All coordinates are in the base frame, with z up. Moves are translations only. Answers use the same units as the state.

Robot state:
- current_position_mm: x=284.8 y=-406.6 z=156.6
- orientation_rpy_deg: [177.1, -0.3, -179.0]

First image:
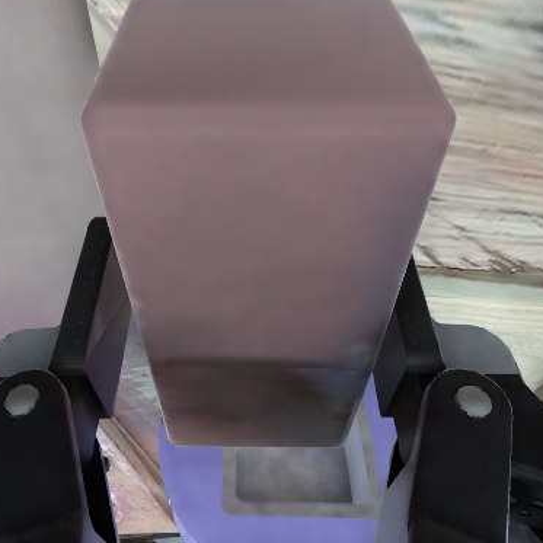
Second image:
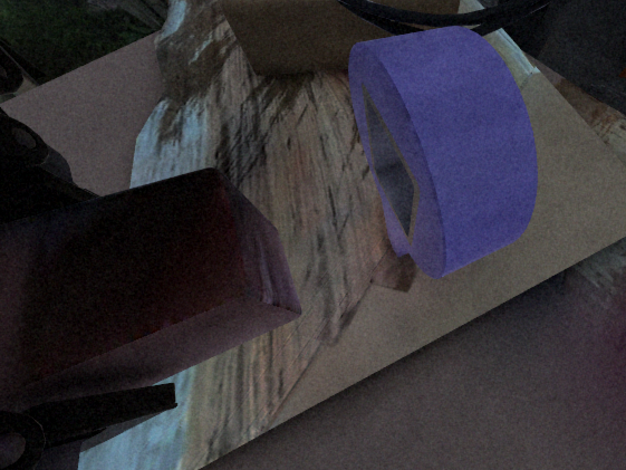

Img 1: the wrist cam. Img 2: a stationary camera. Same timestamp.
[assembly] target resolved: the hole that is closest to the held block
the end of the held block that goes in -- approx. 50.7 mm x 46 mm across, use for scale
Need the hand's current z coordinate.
156.6 mm
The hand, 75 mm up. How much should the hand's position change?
x=0.0 y=0.0 z=75.0
